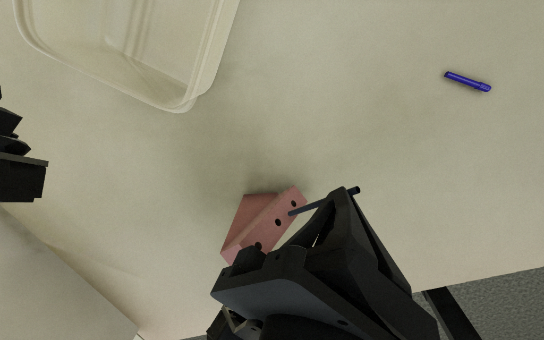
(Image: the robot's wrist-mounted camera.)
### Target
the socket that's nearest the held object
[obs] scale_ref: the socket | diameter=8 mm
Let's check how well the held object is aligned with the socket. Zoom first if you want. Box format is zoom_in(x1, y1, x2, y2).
zoom_in(230, 160, 330, 260)
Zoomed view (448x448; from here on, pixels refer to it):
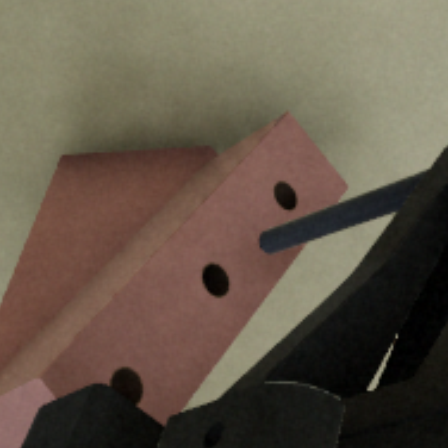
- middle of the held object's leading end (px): [267, 242]
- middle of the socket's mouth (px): [215, 280]
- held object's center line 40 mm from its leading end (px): [392, 198]
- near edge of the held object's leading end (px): [259, 246]
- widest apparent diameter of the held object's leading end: 25 px
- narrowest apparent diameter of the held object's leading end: 19 px
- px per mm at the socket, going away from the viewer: 3.0
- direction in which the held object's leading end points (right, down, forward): [-0.55, 0.37, 0.75]
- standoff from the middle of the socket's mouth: 25 mm
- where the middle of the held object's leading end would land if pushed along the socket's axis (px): [201, 276]
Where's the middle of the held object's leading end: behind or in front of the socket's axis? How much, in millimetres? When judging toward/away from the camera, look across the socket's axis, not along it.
in front, 4 mm
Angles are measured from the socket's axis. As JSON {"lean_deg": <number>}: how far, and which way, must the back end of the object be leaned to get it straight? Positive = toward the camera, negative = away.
{"lean_deg": -6}
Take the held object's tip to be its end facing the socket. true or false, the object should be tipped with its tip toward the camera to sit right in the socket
true
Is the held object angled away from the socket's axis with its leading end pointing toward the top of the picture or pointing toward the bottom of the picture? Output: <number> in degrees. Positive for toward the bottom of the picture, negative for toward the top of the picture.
-5
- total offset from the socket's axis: 4 mm
